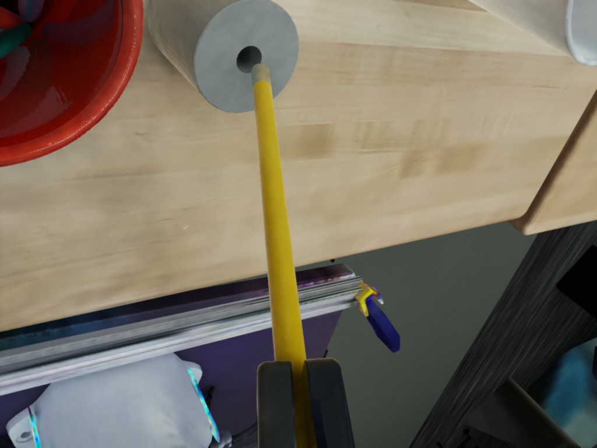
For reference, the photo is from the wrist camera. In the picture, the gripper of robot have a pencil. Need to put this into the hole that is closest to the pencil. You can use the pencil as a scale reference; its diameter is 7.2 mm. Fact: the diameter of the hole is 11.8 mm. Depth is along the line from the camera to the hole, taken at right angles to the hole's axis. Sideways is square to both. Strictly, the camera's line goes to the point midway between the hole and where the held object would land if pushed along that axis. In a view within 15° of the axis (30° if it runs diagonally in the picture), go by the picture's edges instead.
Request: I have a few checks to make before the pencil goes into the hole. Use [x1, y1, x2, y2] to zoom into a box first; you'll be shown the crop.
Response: [230, 0, 360, 130]
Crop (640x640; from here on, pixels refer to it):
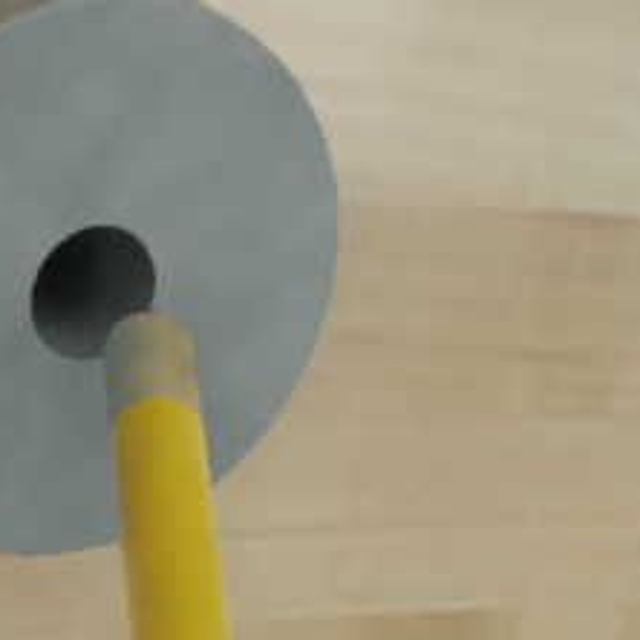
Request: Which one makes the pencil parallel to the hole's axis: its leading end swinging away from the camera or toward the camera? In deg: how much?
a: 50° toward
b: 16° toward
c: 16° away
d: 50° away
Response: b
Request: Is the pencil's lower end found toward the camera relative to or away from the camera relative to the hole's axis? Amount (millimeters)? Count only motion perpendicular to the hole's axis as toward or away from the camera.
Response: toward, 2.7 mm
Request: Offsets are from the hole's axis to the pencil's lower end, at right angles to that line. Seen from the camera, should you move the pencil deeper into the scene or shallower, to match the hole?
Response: Deeper
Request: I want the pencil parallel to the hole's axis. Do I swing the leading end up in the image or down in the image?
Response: down
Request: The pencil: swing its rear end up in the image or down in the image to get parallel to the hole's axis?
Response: up
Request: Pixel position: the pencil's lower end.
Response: [146, 340]
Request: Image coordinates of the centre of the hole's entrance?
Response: [93, 293]
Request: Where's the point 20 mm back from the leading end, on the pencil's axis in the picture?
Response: [160, 473]
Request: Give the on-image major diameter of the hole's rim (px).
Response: 141 px
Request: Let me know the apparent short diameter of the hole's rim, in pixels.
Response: 116 px
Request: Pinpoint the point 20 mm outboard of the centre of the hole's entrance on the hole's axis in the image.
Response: [209, 392]
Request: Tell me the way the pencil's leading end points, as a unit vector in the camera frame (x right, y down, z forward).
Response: [-0.10, -0.70, 0.70]
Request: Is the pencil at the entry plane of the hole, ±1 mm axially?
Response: no
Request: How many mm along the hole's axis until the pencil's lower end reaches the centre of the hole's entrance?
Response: 13.2 mm
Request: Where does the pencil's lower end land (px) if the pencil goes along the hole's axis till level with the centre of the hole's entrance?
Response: [72, 276]
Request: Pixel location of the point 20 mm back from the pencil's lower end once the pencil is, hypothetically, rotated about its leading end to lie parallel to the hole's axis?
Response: [271, 446]
